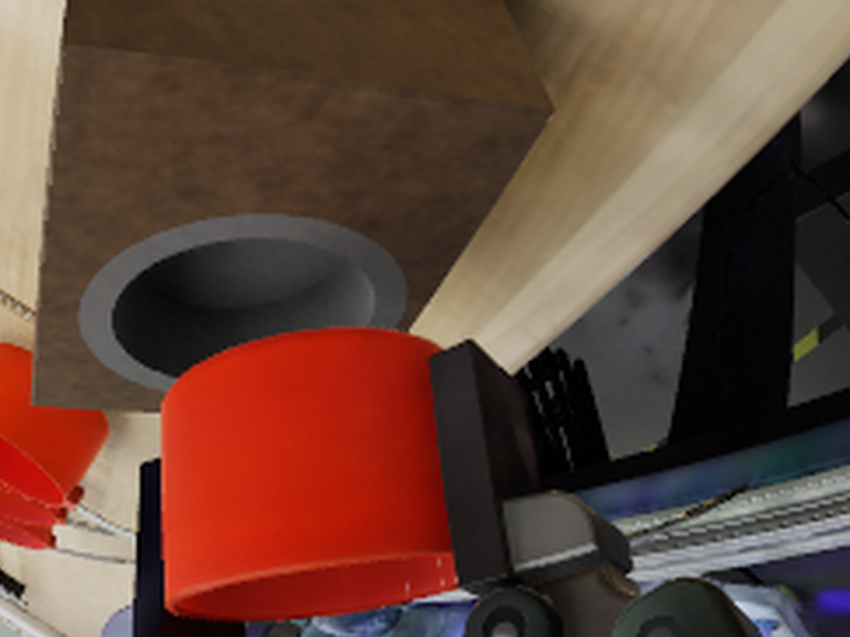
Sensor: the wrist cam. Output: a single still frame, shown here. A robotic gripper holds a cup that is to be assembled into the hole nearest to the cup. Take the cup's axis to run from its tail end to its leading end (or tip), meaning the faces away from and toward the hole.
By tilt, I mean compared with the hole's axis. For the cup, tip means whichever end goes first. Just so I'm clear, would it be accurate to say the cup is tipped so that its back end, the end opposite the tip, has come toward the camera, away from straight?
No
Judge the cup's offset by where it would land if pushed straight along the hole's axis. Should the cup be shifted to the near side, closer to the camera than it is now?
No
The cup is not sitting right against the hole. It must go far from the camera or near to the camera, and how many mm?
Far from the camera, by 17.9 mm.
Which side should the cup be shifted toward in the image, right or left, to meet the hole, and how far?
Left, 10.5 mm
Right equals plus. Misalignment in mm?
10.5 mm
